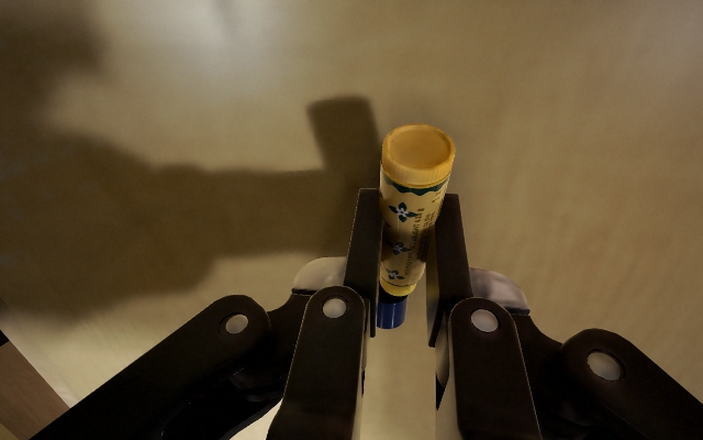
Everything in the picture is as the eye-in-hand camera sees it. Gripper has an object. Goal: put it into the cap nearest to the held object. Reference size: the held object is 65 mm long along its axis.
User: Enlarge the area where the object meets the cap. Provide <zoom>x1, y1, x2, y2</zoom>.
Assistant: <zoom>300, 140, 470, 310</zoom>
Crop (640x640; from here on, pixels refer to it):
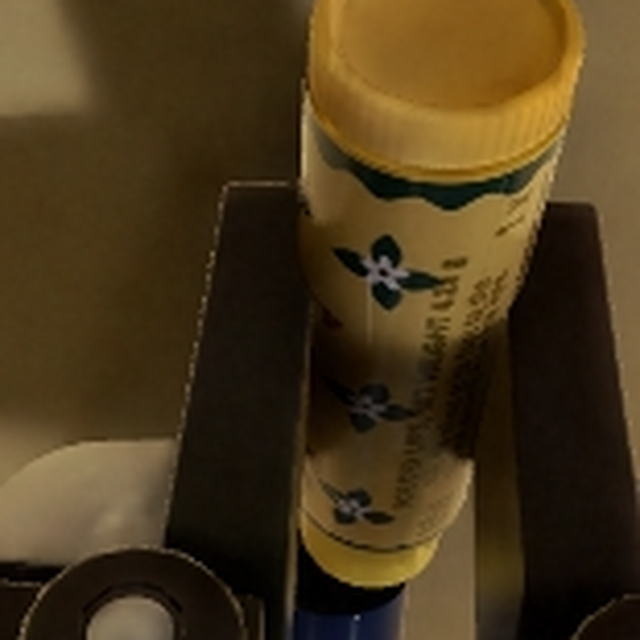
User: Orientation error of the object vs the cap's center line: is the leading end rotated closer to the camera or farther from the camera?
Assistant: farther
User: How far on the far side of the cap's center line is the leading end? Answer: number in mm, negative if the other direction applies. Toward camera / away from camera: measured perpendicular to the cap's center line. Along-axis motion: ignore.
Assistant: -0.1
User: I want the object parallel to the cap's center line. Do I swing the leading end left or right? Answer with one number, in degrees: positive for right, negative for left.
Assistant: 1
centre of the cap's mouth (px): (331, 557)
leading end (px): (368, 530)
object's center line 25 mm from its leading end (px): (389, 393)
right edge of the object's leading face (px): (437, 537)
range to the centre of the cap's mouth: 13.3 cm
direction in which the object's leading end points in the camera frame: [0.04, 0.59, 0.80]
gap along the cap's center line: 4.3 mm
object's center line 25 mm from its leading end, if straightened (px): (385, 319)
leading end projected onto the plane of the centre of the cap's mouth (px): (365, 561)
